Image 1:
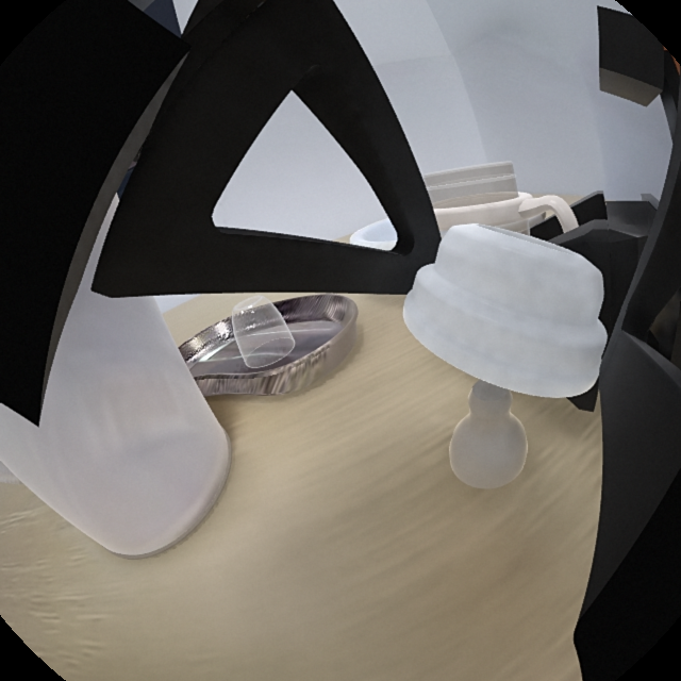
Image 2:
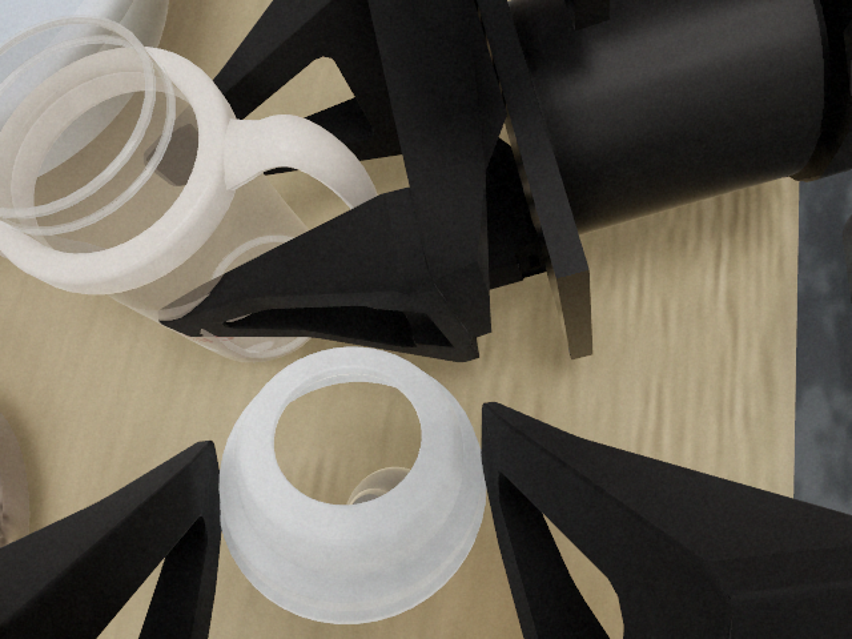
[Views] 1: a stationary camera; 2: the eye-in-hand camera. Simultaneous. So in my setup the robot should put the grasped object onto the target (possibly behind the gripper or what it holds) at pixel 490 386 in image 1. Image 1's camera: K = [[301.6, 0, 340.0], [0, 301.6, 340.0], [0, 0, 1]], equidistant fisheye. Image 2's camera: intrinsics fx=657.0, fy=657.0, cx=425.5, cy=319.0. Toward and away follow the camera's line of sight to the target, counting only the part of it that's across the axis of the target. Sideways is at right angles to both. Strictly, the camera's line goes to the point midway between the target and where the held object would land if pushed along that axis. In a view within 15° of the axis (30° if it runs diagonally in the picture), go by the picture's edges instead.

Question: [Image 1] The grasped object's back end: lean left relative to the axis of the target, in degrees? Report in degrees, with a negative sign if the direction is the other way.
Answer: -20
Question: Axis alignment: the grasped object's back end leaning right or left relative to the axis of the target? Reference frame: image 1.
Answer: right
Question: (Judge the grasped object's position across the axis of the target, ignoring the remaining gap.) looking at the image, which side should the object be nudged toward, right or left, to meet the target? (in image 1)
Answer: left
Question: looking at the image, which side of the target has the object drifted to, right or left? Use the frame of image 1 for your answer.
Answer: right
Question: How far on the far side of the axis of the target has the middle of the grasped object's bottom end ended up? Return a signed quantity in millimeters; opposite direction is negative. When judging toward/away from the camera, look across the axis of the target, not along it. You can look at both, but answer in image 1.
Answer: 5
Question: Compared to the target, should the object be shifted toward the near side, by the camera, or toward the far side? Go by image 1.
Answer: Toward the near side, 5 mm.
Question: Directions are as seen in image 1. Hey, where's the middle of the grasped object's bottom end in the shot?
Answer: [503, 333]
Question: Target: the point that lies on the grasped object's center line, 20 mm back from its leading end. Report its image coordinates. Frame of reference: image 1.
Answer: [525, 254]
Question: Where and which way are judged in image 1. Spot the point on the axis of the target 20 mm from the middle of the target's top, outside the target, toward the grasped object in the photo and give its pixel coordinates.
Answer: [487, 317]
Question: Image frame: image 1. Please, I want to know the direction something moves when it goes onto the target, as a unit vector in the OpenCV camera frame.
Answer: [0.29, 0.85, 0.44]
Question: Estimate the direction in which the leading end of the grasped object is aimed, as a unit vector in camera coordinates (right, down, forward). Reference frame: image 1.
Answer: [-0.08, 0.87, 0.48]
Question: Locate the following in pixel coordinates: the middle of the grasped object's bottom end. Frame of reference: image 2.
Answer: [354, 483]
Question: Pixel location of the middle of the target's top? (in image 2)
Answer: [368, 516]
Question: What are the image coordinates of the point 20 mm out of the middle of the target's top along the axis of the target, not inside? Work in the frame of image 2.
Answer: [340, 515]
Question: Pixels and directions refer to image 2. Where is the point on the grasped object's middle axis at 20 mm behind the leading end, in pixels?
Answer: [349, 441]
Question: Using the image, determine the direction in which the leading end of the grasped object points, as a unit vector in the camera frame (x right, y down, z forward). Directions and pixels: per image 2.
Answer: [-0.04, 0.57, 0.82]
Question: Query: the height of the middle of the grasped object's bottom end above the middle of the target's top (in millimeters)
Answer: 13 mm
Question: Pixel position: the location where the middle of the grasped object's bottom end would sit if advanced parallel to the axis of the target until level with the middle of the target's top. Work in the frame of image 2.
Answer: [371, 487]
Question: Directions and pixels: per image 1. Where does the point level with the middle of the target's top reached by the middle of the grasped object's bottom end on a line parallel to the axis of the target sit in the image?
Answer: [503, 374]
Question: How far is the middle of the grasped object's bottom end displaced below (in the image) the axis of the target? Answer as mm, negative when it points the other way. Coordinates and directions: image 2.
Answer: -6
